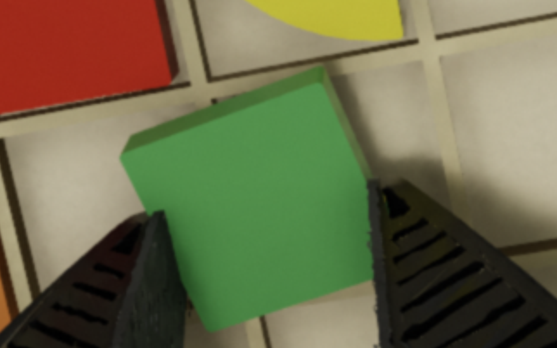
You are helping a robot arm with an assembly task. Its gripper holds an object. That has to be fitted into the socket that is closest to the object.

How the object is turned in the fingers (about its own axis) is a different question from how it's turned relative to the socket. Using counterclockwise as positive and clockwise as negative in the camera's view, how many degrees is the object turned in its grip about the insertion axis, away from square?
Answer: +12°

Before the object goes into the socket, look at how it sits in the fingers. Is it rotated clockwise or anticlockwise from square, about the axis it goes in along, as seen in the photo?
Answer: It's rotated anticlockwise from square.

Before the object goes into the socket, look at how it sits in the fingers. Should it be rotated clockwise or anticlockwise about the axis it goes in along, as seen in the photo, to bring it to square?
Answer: It should be rotated clockwise.

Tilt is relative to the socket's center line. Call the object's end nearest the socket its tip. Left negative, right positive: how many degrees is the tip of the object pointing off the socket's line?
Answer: -4°

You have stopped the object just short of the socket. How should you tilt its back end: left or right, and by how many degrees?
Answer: Left, 4°

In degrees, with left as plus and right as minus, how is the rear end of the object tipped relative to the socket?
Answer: -4°

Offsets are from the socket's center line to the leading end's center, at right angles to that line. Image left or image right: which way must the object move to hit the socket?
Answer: Image right

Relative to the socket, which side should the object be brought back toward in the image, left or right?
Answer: Right

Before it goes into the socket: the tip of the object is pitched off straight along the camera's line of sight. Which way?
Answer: Toward the lens

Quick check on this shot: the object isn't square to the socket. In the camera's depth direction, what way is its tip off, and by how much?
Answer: Toward the camera, 8°

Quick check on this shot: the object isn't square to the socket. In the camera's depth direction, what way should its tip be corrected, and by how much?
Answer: Away from the camera, 8°

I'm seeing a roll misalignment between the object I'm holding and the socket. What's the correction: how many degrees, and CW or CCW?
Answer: 10° CW

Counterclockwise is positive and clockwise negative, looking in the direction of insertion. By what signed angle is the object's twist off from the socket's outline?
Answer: +10°
